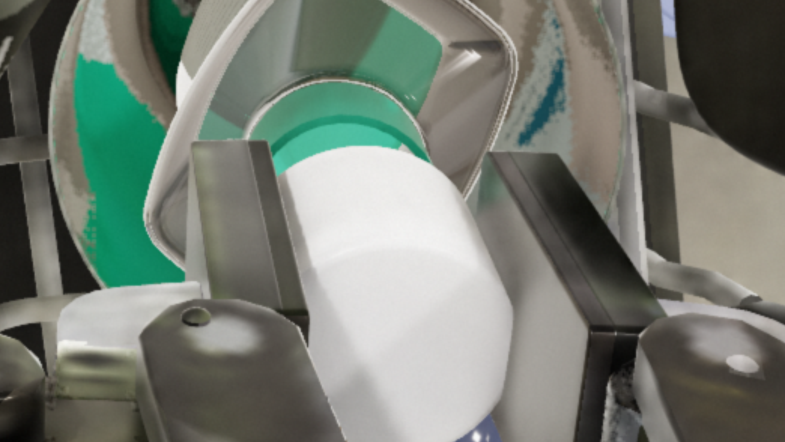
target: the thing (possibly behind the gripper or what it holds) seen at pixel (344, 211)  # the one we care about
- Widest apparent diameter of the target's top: 200 px
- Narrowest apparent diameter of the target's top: 189 px
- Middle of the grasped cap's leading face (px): (355, 252)
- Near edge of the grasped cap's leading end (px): (335, 147)
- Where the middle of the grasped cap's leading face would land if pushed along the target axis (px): (349, 225)
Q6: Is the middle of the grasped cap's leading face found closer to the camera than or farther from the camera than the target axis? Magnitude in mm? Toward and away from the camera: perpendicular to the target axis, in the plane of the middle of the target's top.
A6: 1.6 mm farther
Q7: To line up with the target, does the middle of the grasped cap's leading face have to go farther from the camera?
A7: No
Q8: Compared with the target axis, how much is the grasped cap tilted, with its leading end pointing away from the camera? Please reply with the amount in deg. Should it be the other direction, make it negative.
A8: -13
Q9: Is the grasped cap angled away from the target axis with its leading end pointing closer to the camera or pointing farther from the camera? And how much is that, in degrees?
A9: 13 deg closer
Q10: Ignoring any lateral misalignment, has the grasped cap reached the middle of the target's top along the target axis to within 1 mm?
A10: No
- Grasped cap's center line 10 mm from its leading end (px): (373, 307)
